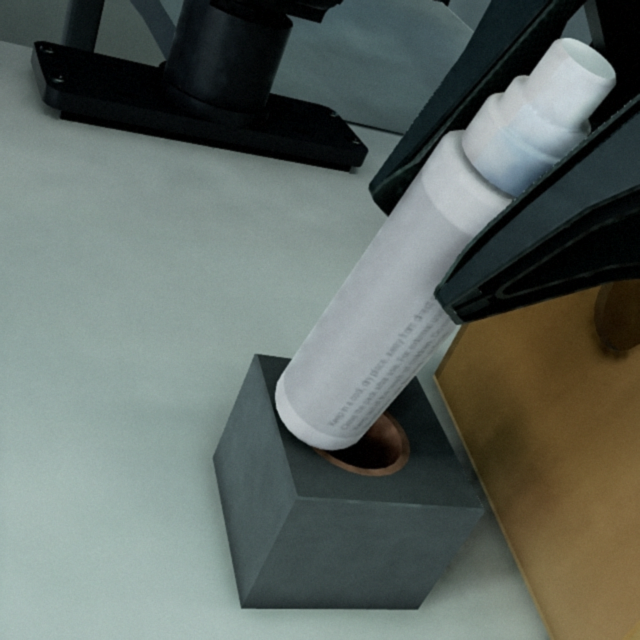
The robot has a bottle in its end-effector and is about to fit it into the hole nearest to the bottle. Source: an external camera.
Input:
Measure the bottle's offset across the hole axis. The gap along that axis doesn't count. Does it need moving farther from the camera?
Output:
Yes.
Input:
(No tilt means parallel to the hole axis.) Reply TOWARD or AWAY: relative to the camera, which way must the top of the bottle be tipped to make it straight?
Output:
AWAY
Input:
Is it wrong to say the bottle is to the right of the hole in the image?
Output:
Yes
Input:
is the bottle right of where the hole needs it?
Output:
no
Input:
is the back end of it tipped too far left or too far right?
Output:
right
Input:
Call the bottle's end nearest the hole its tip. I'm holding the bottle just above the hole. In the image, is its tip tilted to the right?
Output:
No
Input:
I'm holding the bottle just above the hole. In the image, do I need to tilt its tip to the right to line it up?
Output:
Yes
